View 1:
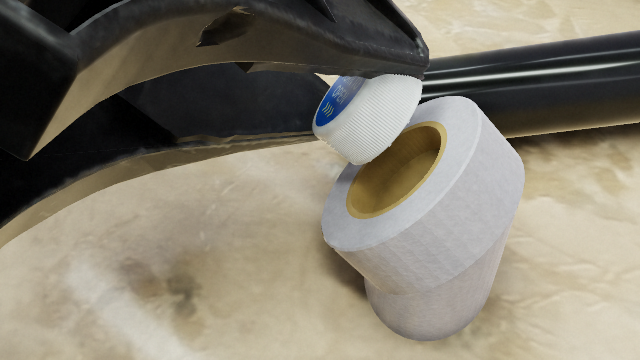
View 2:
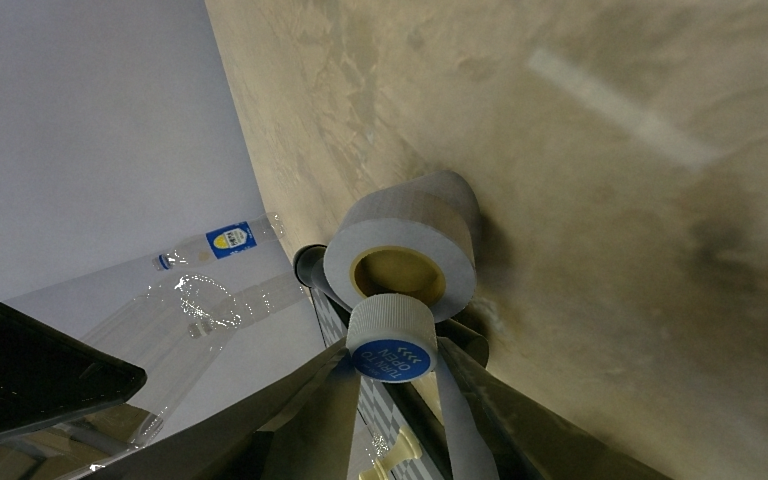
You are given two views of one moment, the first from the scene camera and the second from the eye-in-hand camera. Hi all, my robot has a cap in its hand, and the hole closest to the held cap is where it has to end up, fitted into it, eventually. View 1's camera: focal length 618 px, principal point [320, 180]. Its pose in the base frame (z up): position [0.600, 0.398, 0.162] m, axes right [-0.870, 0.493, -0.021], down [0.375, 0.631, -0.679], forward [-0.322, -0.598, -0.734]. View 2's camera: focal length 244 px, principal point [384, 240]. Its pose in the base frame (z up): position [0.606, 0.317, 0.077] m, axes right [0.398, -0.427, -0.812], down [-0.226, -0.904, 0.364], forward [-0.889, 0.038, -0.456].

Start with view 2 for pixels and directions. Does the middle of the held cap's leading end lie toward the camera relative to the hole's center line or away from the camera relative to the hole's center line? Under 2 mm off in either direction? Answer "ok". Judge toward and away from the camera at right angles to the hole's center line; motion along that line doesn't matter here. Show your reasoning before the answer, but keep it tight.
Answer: View 2: leading end at [391, 320], hole at [396, 282]
View 1: leading end at [385, 121], hole at [394, 168]
Let g be the gap along the axis, d the offset away from view 2's camera, and s the offset to the right in view 2
s ≈ 1.1 mm
In view 2 it looks 13.8 mm out along the axis: 0.76 g + 0.65 d - 0.01 s = 13.8
In view 1 it looks 7.5 mm across the axis (right is positive): 0.7 d - 0.71 s = 7.5
Solving: g = 8.1 mm, d = 11.8 mm
Answer: away

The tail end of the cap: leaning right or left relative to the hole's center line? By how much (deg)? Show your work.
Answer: Leading end at [391, 320]
10 mm back along its center line: [391, 346]
If it were straight, that would be at [387, 347]
The difference has a component of 3.9 px right
At about 3.01 px/mm, that's 3.9 / 3.01 = 1.3 mm
Its tail end leans asin(1.3 / 10) = 7° that way, so its leading end points left
Answer: right, 7 degrees

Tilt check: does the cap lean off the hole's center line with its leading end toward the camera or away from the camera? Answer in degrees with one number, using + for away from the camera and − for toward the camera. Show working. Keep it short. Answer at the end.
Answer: If it were straight, the cap would be seen about 58° from end-on
It's seen about 54° from end-on
Its tail end leans 58 - 54 = 4° toward the camera, so its leading end points away from the camera
Answer: 4

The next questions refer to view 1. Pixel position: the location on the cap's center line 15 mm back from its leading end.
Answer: [344, 89]

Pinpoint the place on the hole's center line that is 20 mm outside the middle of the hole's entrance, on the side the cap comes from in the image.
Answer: [346, 119]

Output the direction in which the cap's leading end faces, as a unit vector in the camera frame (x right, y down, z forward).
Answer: [0.78, 0.54, 0.32]

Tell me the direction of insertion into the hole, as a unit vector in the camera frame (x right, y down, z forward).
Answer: [0.67, 0.64, 0.37]

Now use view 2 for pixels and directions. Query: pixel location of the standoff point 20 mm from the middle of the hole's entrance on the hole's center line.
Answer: [386, 333]

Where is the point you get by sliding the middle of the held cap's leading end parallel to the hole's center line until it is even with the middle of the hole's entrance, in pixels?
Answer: [395, 302]

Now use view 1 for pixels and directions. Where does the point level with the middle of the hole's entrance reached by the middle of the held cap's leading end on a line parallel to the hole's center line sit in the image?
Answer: [403, 140]

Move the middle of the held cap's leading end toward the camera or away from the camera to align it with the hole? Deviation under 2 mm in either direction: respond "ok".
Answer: toward
